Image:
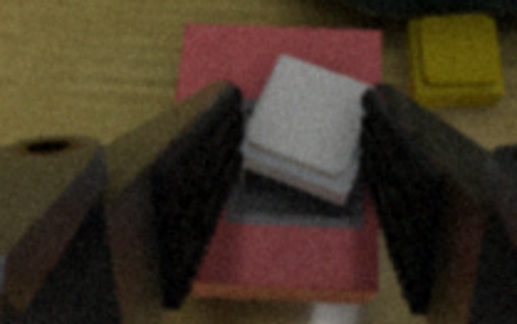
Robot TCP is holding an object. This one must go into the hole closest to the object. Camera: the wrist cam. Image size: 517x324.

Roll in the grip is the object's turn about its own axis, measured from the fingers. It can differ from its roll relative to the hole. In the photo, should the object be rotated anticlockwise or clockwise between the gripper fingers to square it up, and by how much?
It should be rotated 21.6° anticlockwise between the fingers.
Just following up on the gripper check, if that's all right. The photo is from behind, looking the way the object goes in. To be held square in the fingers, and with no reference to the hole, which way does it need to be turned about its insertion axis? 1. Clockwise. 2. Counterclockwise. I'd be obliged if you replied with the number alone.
2
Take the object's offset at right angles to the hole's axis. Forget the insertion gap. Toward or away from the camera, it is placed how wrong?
Too far away from the camera
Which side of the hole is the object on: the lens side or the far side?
the far side
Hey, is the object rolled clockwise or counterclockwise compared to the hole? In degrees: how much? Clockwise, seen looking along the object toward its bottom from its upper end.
Clockwise, 19.6°
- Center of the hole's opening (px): (297,161)
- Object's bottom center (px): (311,137)
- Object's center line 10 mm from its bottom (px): (312,120)
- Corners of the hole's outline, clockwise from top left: (246,108), (355,112), (352,217), (236,212)
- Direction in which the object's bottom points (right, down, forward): [0.00, 0.27, 0.96]
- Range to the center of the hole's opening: 14.3 cm
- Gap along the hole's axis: 4.6 mm
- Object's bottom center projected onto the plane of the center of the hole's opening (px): (311,144)
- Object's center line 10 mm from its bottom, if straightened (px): (311,120)
